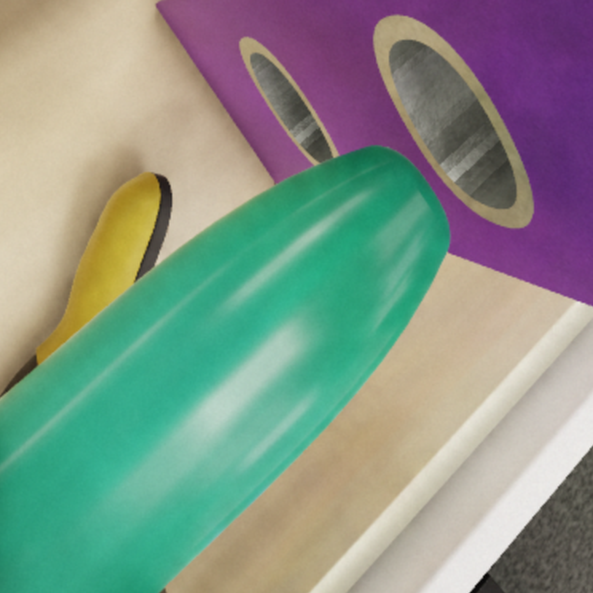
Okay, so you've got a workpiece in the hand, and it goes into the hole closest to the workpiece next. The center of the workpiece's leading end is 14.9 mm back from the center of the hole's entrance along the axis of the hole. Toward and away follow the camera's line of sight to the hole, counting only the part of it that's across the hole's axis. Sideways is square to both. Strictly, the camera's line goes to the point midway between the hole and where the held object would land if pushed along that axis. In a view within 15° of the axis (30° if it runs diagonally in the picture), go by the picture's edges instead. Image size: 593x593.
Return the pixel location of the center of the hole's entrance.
(451, 128)

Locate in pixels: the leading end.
(421, 188)

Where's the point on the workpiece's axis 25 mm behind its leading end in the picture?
(329, 270)

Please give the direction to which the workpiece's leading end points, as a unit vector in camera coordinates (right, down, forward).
[0.75, -0.63, 0.21]

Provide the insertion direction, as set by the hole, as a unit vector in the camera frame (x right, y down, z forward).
[0.74, -0.62, 0.27]

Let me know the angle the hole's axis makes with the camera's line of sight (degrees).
61.0

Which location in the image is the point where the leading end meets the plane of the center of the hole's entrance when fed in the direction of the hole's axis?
(470, 143)

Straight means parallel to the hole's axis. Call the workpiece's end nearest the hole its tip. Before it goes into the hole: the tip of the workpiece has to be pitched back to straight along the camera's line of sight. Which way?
Away from the lens

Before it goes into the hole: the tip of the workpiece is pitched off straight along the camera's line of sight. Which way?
Toward the lens

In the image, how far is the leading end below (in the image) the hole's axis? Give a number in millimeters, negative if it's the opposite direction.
4.8

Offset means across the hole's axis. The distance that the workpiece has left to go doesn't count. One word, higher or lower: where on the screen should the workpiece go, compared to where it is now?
higher

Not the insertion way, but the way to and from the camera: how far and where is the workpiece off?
1.5 mm too close to the camera

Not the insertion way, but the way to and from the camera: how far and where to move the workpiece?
1.5 mm farther from the camera
